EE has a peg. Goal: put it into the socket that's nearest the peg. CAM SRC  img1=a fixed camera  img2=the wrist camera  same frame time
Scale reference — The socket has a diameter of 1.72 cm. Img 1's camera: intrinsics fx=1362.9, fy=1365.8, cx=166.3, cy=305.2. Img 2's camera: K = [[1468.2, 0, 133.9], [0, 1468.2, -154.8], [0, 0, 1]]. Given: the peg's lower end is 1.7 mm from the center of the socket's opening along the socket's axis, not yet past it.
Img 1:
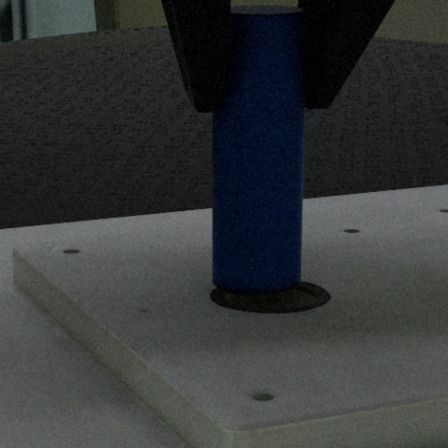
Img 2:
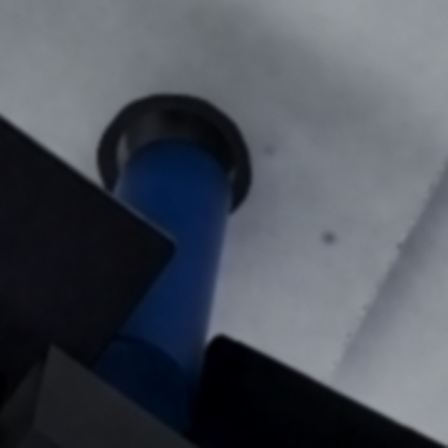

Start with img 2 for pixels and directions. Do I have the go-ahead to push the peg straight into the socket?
Not yet. Shift the peg 1 mm to the left and 3 mm toward the viewer. Then push it straight in.
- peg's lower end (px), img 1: [256, 283]
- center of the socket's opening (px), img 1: [269, 295]
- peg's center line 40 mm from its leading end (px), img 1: [258, 63]
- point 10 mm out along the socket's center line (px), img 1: [270, 242]
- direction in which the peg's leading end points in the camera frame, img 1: [0.01, 0.95, 0.31]
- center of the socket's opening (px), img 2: [175, 163]
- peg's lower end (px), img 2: [175, 189]
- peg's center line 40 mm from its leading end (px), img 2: [133, 353]
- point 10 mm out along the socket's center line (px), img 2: [165, 198]
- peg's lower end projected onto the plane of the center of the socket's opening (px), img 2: [176, 183]
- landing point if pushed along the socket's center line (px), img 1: [256, 292]
